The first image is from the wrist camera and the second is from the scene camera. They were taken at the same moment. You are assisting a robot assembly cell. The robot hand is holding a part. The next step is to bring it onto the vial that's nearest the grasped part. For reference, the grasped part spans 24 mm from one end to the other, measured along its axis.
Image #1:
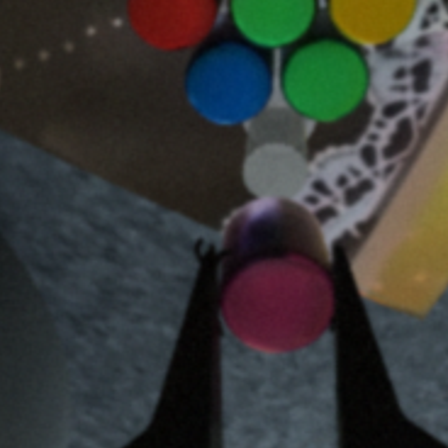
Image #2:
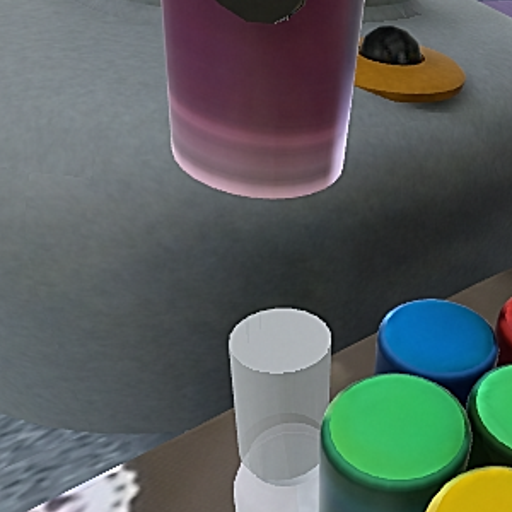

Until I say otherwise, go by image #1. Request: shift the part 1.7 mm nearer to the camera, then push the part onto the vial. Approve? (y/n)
No. Swing the part's back end 3° to the left and 6° further from the camera, pivoting on its leading end. Then make that move, and guide it straight on.
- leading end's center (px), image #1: [273, 243]
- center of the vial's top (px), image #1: [275, 173]
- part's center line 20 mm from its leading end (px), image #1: [277, 294]
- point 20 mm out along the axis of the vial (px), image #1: [273, 219]
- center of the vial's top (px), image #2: [281, 338]
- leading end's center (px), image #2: [261, 153]
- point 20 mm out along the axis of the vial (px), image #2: [277, 202]
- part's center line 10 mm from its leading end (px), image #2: [264, 61]
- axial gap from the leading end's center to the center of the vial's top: 25.4 mm
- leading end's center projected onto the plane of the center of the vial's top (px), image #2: [269, 334]
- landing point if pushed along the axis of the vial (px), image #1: [275, 181]

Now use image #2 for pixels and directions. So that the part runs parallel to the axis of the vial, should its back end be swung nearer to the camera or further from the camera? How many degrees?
further, 6°

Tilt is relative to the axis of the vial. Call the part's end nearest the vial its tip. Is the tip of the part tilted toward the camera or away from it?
away
